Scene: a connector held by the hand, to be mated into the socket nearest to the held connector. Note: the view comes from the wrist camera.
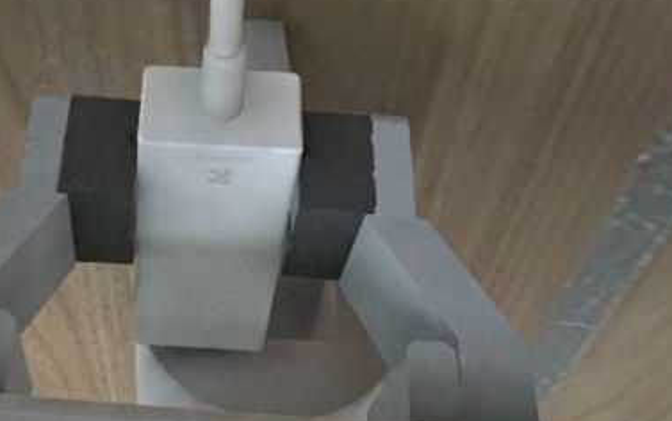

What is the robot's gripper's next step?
Shift the connector 11.6 mm right and 6.4 mm away from the camera. Then slide it straight in.
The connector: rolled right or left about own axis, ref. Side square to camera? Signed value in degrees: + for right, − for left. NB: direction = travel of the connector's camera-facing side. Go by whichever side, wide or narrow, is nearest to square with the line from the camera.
+2
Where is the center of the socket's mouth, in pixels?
(271, 295)
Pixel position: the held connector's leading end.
(200, 308)
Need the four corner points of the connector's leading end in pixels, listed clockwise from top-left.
(141, 266), (262, 273), (262, 353), (134, 345)
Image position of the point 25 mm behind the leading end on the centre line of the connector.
(207, 218)
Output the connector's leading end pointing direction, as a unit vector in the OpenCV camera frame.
[-0.01, 0.58, 0.81]
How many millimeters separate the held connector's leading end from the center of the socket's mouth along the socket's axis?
2.8 mm
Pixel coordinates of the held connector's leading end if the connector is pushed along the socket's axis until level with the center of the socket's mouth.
(199, 316)
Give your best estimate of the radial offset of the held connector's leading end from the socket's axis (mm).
13.3
